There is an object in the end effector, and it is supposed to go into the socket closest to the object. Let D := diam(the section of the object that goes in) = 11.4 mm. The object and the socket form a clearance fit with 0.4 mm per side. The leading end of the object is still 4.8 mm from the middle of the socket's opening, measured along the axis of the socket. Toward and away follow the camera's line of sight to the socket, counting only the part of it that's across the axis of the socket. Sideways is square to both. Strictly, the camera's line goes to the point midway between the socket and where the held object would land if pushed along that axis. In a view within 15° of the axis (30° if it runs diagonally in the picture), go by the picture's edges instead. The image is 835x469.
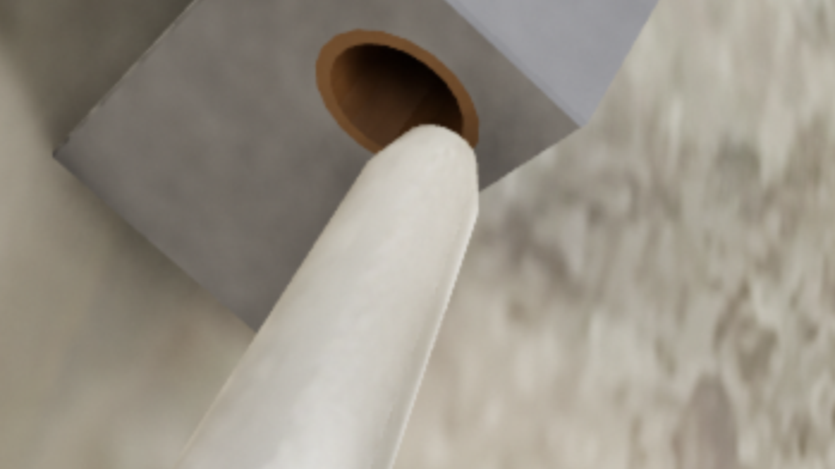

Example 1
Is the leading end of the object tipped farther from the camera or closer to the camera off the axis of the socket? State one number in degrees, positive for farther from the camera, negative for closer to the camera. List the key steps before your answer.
If it were straight, the object would be seen about 51° from end-on
It's seen about 43° from end-on
Its rear end leans 51 - 43 = 8° closer to the camera, so its leading end points farther from the camera
Answer: 8
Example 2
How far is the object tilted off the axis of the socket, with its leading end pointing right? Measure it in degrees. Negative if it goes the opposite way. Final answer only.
-5
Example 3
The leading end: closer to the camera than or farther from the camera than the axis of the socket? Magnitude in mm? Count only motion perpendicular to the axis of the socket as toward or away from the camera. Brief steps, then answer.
Leading end at [440, 152], socket at [395, 102]
Gap along the axis ≈ 4.8 mm
Pushed straight in, it lands at [466, 112]
Its miss has a component of 31.7 px closer to the camera
Scale that way ≈ 7.88 px/mm
Offset = 31.7 / 7.88 = 4.0 mm
Answer: Closer, 4.0 mm
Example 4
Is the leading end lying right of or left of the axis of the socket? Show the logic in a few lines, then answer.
Leading end at [440, 152], socket at [395, 102]
Gap along the axis ≈ 4.8 mm
Pushed straight in, it lands at [466, 112]
Its miss has a component of 63.9 px right
Scale that way ≈ 12.31 px/mm
Offset = 63.9 / 12.31 = 5.2 mm
Answer: Right
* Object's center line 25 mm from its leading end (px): [327, 386]
